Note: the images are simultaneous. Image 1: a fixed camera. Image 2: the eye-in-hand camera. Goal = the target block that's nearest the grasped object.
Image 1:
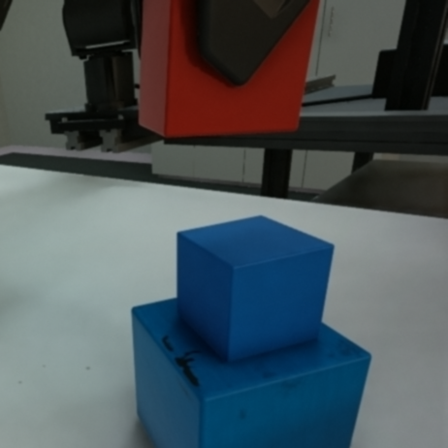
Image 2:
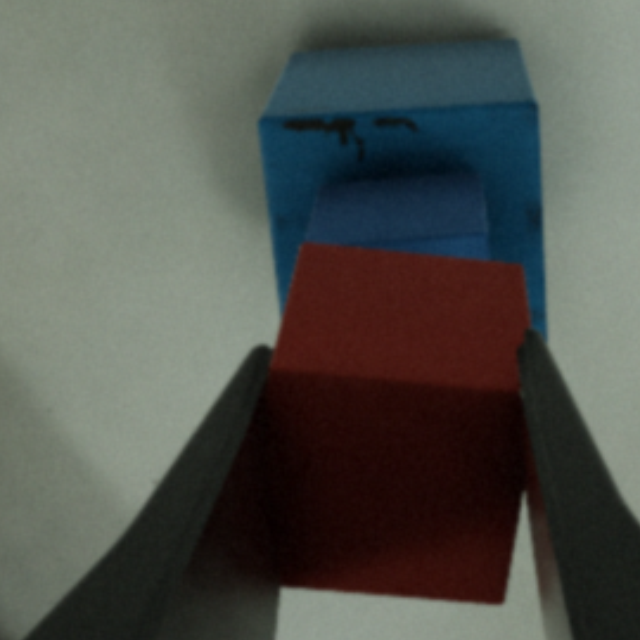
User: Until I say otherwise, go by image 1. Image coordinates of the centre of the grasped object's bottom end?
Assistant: (208, 127)
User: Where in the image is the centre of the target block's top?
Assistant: (249, 236)
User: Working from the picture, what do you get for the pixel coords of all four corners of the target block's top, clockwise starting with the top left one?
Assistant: (175, 230), (261, 213), (337, 243), (232, 267)
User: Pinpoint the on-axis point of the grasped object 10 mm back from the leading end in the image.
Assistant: (212, 82)
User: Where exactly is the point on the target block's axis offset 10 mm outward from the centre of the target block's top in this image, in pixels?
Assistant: (251, 201)
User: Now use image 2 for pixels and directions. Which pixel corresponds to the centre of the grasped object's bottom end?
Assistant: (401, 348)
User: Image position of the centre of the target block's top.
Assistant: (403, 325)
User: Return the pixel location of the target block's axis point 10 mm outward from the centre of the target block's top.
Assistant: (401, 356)
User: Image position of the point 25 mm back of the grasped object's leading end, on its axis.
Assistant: (393, 472)
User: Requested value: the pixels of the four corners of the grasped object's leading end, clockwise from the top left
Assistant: (301, 239), (524, 262), (494, 448), (286, 429)
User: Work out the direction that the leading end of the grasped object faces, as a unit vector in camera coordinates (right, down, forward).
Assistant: [-0.01, -0.38, 0.93]
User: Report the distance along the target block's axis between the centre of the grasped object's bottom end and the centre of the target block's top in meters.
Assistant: 0.030 m
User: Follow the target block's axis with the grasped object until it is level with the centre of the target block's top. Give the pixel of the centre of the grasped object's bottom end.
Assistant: (408, 254)
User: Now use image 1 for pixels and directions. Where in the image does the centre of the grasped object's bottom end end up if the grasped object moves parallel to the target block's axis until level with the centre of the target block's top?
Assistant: (205, 243)
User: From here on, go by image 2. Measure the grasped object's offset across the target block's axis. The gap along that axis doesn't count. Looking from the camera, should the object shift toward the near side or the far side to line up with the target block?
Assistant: Far side
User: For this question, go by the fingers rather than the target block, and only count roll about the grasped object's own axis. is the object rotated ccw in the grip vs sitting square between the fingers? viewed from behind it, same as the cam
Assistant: no
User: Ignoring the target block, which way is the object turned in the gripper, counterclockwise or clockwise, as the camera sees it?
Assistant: It's turned clockwise in the gripper.
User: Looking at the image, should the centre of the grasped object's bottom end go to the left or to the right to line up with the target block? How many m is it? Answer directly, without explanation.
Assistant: 0.000 m
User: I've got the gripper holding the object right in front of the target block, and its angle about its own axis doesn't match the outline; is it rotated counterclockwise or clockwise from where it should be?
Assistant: It's rotated 11° clockwise from where it should be.
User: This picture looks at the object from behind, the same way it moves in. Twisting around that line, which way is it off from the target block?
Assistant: Clockwise.
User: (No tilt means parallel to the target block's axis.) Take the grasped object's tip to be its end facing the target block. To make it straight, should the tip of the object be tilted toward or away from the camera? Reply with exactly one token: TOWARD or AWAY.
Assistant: AWAY
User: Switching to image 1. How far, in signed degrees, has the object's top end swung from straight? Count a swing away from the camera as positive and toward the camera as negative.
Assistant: +2°
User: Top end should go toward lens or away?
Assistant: toward
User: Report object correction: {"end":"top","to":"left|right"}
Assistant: {"end":"top","to":"left"}
